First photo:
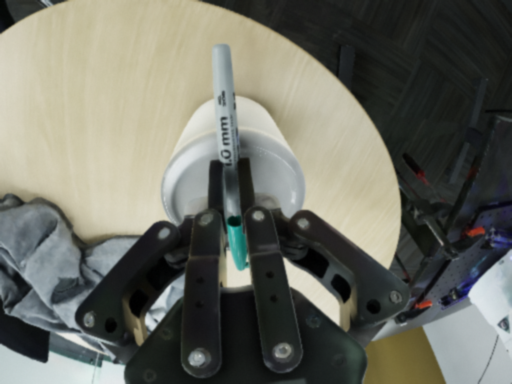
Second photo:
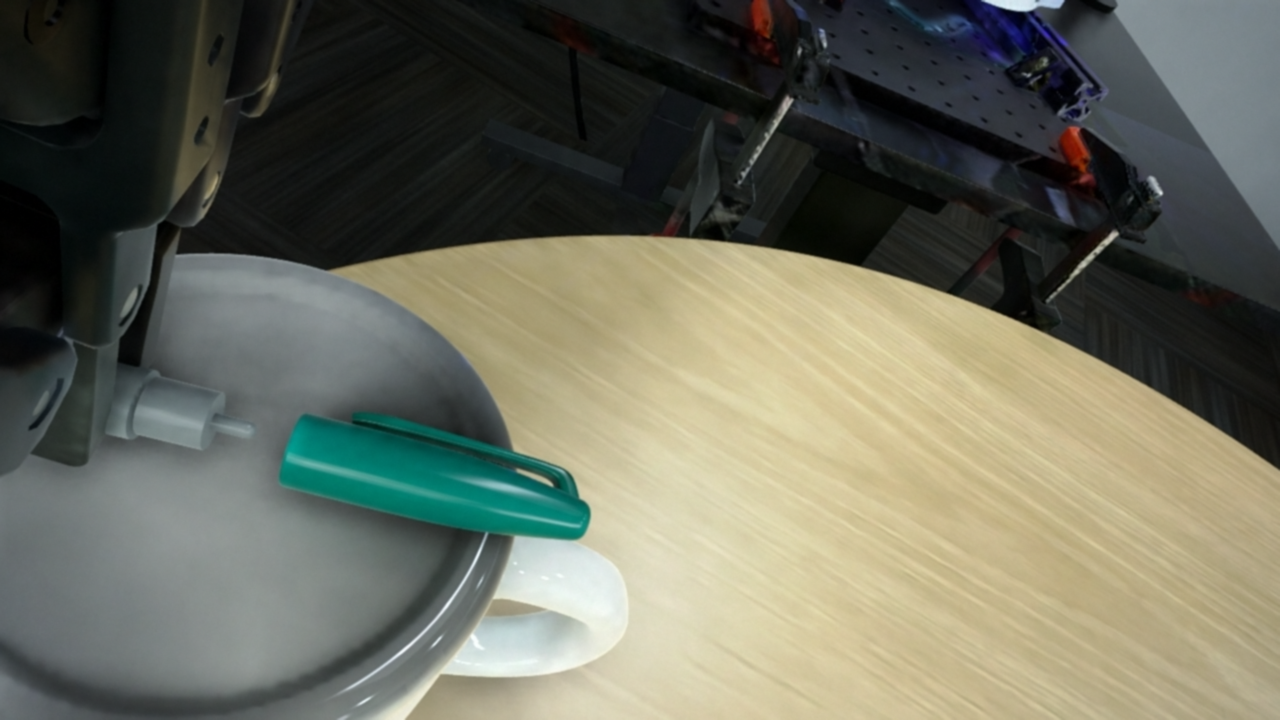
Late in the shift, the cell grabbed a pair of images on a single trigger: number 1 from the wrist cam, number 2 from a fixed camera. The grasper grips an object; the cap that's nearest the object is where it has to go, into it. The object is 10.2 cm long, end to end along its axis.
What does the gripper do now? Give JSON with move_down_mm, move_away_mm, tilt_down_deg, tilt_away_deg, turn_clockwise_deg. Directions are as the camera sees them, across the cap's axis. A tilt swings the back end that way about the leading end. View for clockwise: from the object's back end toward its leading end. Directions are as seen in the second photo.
{"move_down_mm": 1.2, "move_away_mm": 1.4, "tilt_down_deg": 0, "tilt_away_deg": 0, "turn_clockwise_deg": 0}

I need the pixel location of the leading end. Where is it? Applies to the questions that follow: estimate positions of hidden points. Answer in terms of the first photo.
(235, 215)

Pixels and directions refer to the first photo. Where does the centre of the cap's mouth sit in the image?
(235, 220)

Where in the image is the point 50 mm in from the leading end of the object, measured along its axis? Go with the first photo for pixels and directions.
(228, 144)

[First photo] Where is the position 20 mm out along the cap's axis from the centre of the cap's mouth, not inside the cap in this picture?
(232, 196)

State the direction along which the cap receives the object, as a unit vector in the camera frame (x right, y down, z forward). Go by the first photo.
[0.03, 0.81, 0.59]

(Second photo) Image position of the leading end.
(256, 431)

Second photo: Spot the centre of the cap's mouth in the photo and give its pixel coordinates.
(292, 448)

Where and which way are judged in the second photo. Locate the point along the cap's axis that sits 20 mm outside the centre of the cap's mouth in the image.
(161, 416)

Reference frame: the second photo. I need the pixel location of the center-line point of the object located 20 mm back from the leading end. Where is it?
(122, 398)

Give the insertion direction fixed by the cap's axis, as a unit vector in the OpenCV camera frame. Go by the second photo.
[0.93, 0.28, 0.23]

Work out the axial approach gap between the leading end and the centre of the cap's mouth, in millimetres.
5.8 mm

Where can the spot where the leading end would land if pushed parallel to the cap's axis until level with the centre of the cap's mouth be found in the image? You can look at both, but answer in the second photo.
(293, 441)

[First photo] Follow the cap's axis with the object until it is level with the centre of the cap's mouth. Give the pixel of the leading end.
(236, 222)
